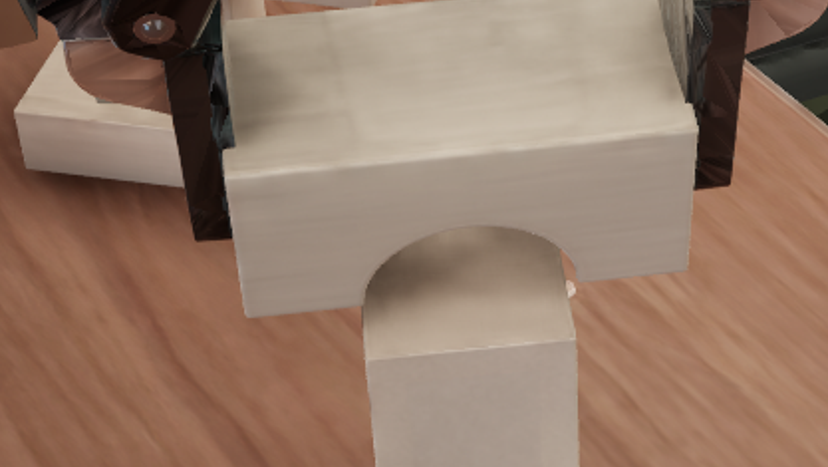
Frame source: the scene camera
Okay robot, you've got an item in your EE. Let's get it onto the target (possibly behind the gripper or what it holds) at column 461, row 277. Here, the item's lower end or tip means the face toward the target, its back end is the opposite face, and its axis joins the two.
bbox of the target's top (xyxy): [350, 201, 579, 359]
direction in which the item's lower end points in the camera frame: [-0.02, 0.65, 0.76]
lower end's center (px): [457, 218]
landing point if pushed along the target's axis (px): [459, 255]
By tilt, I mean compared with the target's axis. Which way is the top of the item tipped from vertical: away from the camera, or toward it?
toward
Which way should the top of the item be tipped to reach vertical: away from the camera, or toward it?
away
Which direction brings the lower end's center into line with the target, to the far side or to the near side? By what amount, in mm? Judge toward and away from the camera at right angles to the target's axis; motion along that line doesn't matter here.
near side, 4.8 mm
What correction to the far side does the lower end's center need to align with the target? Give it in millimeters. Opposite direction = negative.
-4.8
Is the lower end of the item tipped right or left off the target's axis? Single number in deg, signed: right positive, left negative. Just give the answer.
-1
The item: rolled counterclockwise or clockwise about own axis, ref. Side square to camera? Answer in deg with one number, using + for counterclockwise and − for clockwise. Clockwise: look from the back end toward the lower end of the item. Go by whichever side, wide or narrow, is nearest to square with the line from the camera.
5
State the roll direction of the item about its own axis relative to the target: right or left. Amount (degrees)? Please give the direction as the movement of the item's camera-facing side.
right, 1 degree
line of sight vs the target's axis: 50 degrees
